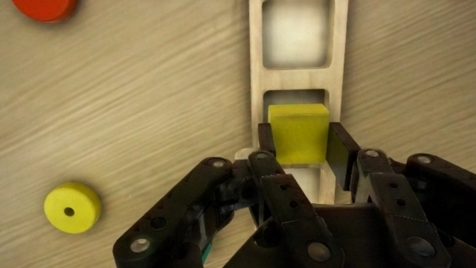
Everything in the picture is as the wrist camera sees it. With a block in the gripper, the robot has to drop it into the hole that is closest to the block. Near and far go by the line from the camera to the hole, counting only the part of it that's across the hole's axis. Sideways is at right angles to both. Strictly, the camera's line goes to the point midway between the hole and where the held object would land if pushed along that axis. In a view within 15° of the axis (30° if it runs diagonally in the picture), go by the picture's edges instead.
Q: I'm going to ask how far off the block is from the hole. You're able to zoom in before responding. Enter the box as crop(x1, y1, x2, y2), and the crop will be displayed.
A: crop(240, 30, 380, 170)
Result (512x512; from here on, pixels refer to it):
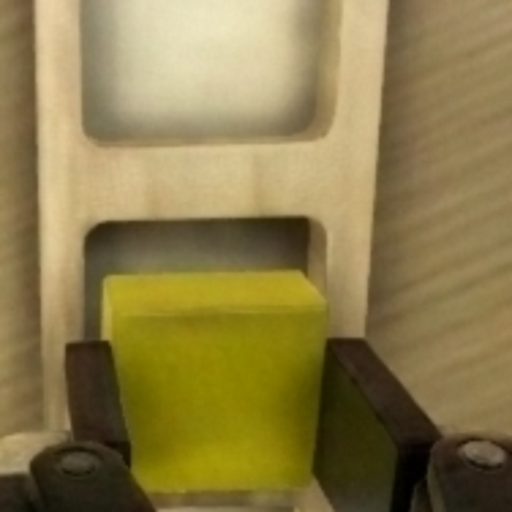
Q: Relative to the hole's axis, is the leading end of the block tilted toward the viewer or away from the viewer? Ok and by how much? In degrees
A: 6° toward
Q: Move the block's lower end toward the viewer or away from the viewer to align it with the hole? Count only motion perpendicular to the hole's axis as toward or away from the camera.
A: Toward
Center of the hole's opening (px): (202, 335)
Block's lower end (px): (197, 361)
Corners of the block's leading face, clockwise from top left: (102, 273), (302, 268), (286, 442), (99, 447)
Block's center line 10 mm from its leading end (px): (208, 385)
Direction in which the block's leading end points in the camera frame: [0.00, -0.40, 0.91]
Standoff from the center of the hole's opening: 4.0 mm
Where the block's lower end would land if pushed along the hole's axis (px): (193, 354)
